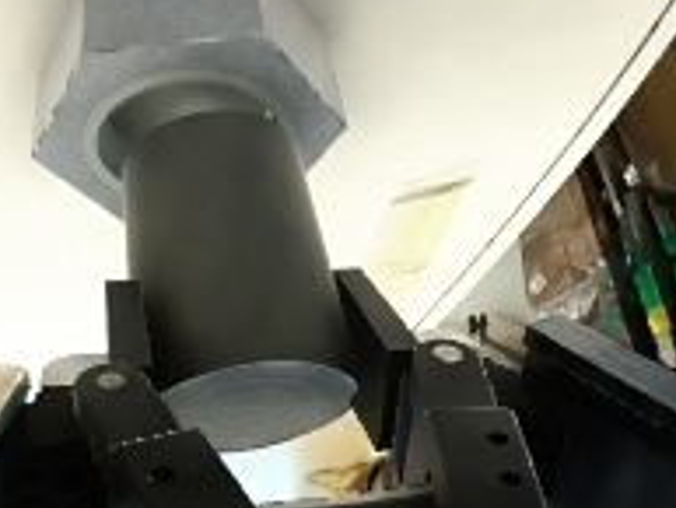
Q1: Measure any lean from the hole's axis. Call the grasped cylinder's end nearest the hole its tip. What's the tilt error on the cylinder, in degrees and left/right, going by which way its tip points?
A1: 4° left

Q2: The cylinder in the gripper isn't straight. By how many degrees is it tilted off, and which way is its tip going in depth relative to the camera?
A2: 2°, tip away from the camera

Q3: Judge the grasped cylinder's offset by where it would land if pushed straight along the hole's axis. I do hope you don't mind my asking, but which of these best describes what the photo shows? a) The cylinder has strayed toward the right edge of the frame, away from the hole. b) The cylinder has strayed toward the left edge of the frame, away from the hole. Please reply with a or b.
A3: a

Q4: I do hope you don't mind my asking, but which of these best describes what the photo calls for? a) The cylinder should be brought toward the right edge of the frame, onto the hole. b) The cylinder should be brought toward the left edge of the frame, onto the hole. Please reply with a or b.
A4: b
